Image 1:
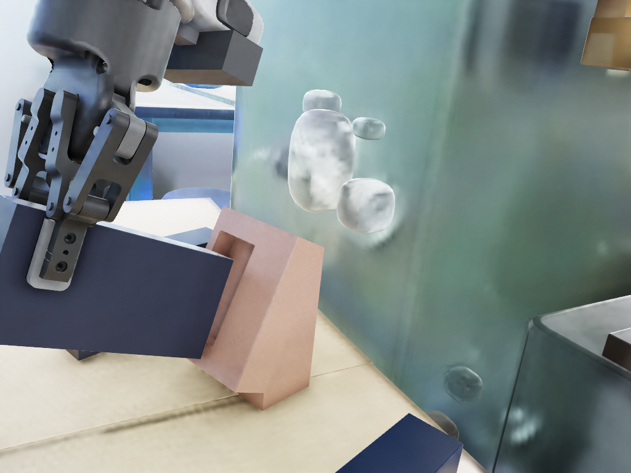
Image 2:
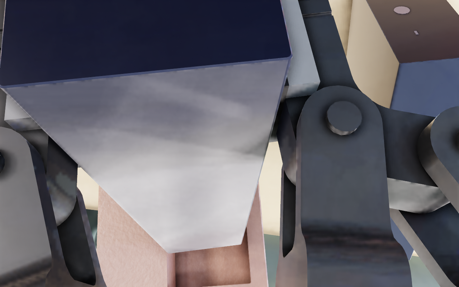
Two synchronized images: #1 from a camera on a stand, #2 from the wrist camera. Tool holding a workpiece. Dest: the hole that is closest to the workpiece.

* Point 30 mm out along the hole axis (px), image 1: (188, 279)
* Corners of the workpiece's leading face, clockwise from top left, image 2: (157, 105), (222, 98), (241, 244), (167, 253)
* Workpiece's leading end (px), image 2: (196, 170)

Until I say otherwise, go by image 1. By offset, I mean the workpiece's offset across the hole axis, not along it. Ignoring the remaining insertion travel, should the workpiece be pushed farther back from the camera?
No.
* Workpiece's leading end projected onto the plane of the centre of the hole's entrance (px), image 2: (199, 174)
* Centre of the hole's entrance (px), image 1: (216, 286)

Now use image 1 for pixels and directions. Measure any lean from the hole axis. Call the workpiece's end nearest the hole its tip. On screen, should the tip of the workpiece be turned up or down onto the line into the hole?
down
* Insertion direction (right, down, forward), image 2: [0.08, 0.32, 0.95]
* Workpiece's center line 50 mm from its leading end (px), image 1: (147, 292)
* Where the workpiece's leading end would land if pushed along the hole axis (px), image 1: (211, 304)

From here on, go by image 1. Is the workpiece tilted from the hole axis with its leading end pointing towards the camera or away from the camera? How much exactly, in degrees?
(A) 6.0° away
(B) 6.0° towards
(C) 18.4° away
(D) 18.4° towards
B

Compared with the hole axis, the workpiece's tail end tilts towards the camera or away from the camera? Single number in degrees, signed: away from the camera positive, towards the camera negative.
6.0

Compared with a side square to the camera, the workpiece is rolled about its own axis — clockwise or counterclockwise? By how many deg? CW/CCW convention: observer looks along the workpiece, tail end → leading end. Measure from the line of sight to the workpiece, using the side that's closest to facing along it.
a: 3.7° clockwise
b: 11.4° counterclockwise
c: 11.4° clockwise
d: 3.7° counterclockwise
c
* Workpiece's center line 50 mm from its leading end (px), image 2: (188, 130)
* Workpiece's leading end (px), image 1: (203, 302)
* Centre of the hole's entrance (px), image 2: (204, 200)

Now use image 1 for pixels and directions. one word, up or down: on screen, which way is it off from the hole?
down

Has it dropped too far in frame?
Yes

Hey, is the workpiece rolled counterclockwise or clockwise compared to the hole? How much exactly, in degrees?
Counterclockwise, 3.4°

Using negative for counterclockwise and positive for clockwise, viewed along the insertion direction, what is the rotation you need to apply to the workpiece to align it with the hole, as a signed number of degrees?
+3.4°

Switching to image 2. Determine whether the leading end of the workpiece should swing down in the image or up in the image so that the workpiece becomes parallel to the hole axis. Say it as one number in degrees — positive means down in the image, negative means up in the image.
-3.1

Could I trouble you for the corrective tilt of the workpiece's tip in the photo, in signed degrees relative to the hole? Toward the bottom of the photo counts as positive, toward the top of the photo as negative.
-3.1°

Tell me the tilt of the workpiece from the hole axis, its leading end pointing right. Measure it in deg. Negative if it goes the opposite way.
-5.4

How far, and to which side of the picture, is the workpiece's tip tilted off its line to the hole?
5.4° to the left
